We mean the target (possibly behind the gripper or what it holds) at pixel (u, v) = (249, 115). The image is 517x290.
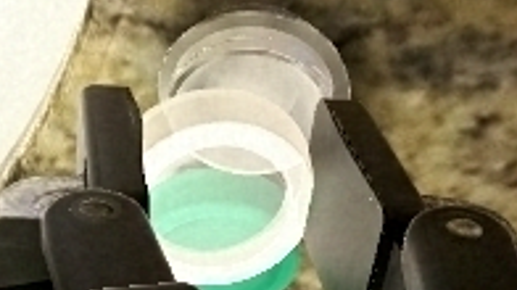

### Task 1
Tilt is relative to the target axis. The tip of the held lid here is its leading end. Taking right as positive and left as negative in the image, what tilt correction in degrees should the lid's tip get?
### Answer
11°
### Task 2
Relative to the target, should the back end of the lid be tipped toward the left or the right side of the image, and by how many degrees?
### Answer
Toward the left side, 11 degrees
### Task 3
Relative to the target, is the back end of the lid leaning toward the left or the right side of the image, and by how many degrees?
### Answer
Toward the right side, 11 degrees
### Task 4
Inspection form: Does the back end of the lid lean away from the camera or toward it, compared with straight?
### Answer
The back end leans 11° toward the camera.
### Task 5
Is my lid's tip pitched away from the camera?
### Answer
Yes.
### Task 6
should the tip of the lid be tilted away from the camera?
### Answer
no
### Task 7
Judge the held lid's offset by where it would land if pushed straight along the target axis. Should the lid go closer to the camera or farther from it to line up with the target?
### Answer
Closer
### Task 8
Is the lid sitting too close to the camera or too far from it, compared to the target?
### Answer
Too far
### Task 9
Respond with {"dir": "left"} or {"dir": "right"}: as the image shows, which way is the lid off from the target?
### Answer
{"dir": "left"}
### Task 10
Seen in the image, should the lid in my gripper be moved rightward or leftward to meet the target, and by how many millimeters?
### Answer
Rightward, 5 mm
